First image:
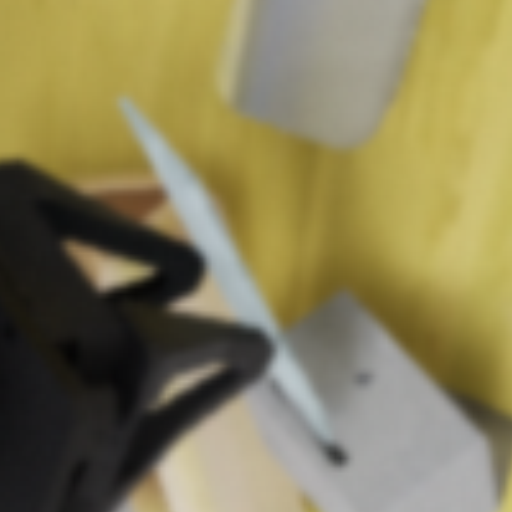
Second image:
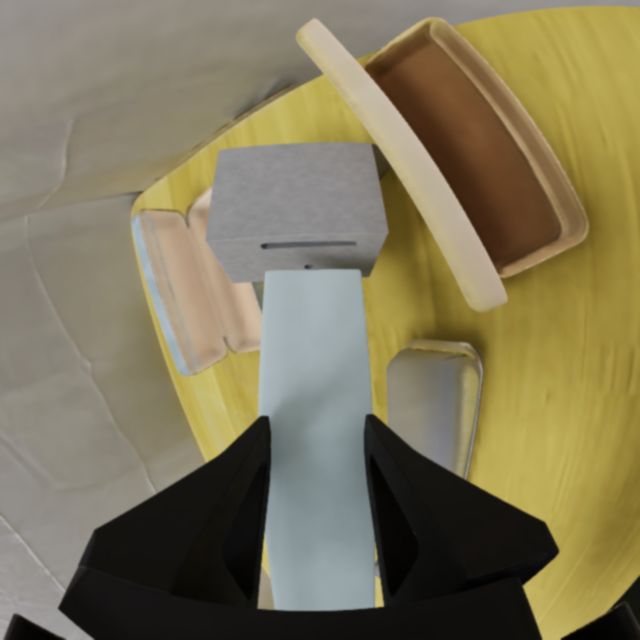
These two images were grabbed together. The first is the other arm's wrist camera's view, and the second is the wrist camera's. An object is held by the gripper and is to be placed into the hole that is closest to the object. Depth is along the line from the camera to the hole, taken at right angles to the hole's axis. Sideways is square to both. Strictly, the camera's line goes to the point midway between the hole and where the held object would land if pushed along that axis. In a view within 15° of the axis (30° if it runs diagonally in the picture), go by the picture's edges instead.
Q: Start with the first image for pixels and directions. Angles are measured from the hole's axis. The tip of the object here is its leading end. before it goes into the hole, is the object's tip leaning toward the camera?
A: no

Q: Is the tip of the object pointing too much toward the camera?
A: No

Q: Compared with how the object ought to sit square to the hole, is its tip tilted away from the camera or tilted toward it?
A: Away from the camera

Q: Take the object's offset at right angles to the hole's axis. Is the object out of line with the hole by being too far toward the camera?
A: No

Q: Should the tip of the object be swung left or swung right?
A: It should be swung left.
